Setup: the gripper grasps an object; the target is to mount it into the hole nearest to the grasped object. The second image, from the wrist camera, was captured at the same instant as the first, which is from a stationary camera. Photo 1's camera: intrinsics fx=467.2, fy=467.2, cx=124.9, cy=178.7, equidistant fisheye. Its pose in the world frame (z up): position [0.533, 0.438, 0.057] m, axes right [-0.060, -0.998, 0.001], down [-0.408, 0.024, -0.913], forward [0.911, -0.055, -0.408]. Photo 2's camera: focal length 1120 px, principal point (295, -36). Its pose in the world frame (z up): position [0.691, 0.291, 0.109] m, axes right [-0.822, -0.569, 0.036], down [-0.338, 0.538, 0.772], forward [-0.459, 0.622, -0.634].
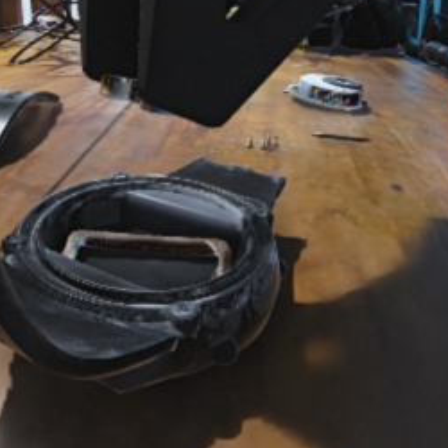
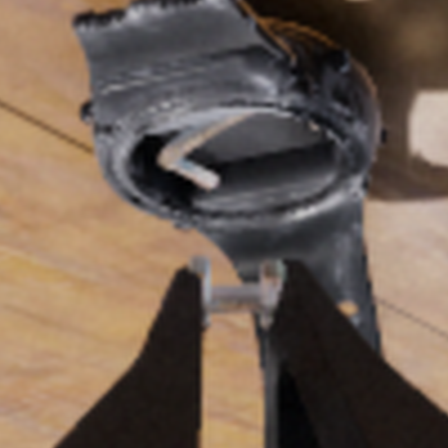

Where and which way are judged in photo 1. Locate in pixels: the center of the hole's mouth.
(145, 227)
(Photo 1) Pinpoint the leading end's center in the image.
(156, 108)
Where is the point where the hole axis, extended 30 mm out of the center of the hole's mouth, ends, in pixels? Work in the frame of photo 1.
(148, 52)
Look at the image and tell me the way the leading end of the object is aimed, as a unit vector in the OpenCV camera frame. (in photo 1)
[-0.20, 0.95, 0.25]
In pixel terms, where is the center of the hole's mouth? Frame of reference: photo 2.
(237, 168)
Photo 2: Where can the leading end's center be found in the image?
(236, 283)
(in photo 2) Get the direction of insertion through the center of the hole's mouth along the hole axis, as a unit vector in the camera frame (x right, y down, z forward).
[-0.04, -0.77, 0.63]
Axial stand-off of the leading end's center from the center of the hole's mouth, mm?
20.9 mm
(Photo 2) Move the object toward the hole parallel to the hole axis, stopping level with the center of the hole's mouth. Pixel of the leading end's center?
(235, 162)
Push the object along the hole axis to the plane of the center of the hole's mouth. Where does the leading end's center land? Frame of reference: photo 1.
(153, 223)
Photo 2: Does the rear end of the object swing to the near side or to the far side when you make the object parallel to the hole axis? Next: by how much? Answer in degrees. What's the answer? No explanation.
Far side, 14.8 degrees
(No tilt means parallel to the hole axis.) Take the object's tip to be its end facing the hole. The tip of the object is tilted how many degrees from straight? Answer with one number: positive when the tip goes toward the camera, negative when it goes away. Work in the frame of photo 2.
-14.8°
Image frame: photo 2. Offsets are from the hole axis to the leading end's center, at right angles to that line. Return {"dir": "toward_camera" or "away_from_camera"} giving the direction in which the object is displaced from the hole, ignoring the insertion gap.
{"dir": "toward_camera"}
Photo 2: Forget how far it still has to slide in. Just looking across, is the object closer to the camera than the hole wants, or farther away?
closer
